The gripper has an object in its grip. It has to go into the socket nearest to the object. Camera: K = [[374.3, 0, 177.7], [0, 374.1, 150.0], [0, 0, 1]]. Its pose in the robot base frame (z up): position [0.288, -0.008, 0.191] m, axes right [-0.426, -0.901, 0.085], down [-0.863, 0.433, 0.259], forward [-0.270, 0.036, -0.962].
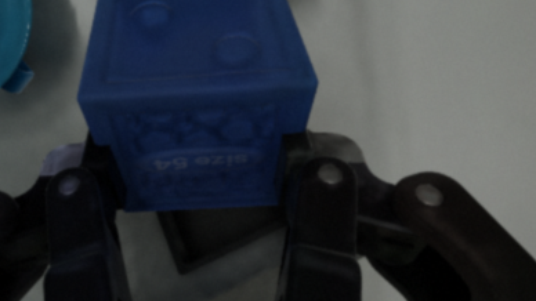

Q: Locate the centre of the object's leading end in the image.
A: [198, 147]
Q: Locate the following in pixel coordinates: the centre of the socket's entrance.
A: [222, 177]
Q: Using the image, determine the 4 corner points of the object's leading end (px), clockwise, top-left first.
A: [131, 101], [259, 92], [285, 206], [122, 216]
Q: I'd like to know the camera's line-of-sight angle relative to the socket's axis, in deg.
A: 36
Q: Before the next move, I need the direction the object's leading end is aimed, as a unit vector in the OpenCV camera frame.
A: [0.08, 0.62, 0.78]
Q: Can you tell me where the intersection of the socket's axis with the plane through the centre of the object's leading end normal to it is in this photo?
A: [210, 150]
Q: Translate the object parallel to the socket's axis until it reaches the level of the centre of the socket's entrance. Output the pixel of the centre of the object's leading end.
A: [210, 173]
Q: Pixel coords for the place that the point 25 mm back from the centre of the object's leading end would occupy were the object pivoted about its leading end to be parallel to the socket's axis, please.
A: [177, 101]
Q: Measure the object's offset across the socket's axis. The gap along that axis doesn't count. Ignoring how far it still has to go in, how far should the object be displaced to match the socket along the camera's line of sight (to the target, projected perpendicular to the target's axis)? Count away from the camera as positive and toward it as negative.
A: -3.7 mm
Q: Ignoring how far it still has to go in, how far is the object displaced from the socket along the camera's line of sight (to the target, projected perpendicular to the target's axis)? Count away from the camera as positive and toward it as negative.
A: +3.7 mm
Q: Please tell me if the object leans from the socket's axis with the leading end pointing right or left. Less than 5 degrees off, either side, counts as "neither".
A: left
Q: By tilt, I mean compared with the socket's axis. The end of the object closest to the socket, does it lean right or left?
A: It leans left.
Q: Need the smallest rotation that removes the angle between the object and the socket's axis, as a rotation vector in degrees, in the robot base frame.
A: [-7, 5, 11]
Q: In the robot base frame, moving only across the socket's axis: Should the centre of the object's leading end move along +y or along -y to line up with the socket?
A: -y
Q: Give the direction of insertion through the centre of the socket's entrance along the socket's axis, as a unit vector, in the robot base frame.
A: [-0.85, 0.00, -0.53]
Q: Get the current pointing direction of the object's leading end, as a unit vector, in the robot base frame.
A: [-0.78, 0.23, -0.58]
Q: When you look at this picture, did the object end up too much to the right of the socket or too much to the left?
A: left
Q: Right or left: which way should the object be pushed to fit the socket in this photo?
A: It should be pushed to the right.
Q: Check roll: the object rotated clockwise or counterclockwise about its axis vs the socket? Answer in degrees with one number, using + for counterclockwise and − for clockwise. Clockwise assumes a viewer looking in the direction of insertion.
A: -19
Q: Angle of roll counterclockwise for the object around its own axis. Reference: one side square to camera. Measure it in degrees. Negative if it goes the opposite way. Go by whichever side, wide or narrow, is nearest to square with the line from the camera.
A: 1
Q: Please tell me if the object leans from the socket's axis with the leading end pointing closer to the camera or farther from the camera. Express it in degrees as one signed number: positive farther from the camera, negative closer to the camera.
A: 4
